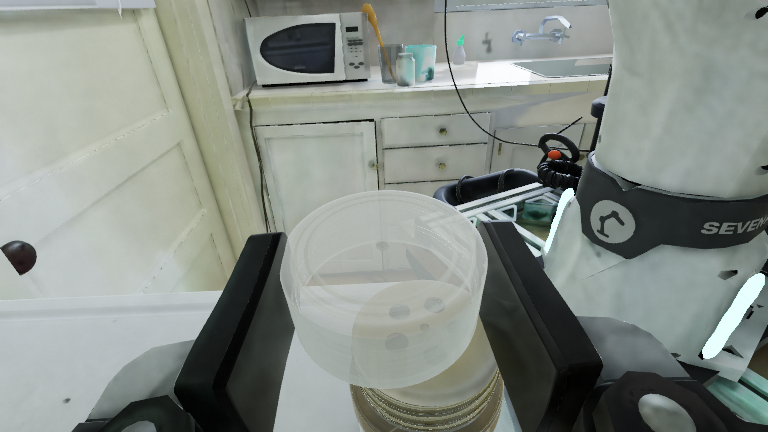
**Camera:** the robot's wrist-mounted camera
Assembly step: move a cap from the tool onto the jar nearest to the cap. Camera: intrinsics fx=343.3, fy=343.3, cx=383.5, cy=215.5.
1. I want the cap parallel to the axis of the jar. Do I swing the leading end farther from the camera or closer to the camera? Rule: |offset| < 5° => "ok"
closer

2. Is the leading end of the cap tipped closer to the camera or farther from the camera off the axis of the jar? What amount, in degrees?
7° farther

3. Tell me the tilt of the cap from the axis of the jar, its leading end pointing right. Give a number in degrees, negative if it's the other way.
-1

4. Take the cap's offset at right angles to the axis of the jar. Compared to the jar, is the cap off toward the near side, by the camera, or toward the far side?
Toward the near side, 2.4 mm.
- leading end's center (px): (385, 299)
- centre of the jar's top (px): (424, 327)
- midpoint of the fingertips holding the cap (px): (383, 252)
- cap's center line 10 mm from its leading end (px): (383, 270)
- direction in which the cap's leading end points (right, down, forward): [0.03, 0.80, 0.60]
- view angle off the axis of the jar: 42°
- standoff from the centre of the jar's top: 12.6 mm
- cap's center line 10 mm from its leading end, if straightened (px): (383, 266)
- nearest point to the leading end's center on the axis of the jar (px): (425, 291)
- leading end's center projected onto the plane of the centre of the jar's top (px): (388, 334)
